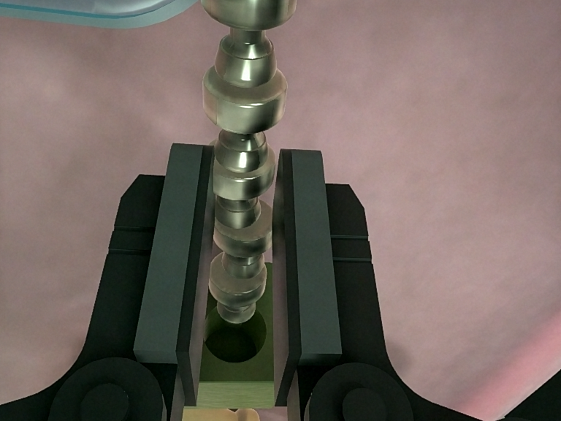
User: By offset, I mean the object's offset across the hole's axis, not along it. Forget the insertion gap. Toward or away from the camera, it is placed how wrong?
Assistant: Too far away from the camera
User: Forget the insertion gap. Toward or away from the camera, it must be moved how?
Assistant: Toward the camera
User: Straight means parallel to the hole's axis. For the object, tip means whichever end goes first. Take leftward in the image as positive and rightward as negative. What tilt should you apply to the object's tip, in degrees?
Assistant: 6°
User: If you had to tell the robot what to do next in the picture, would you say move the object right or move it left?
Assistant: I'd say move it right.
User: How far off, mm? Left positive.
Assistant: 0.8 mm
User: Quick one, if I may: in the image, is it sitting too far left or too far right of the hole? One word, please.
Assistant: left
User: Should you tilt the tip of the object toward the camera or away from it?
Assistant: away
